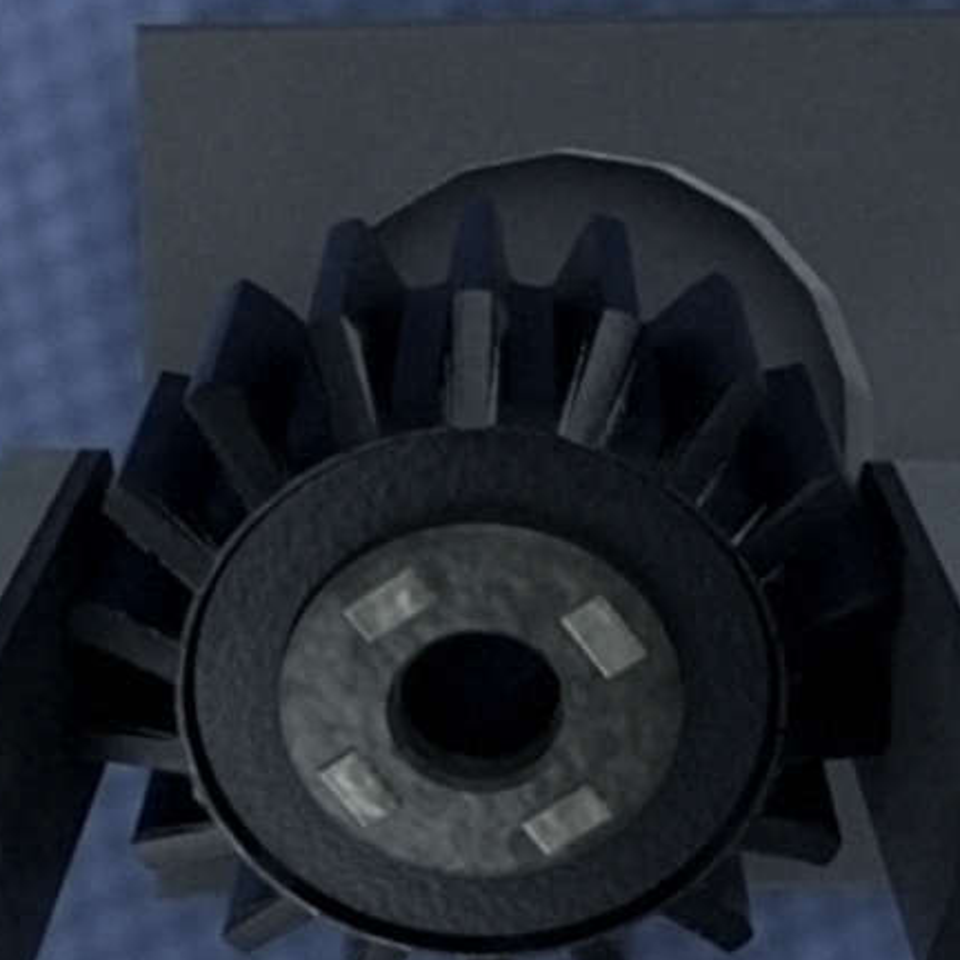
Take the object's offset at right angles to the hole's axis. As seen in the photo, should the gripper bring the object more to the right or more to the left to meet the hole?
It should bring it more to the right.

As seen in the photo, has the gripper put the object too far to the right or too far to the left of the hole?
It has put it too far to the left.

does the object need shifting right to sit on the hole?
yes

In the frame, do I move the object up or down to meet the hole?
up

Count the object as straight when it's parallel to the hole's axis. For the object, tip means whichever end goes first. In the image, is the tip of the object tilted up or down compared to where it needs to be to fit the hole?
up
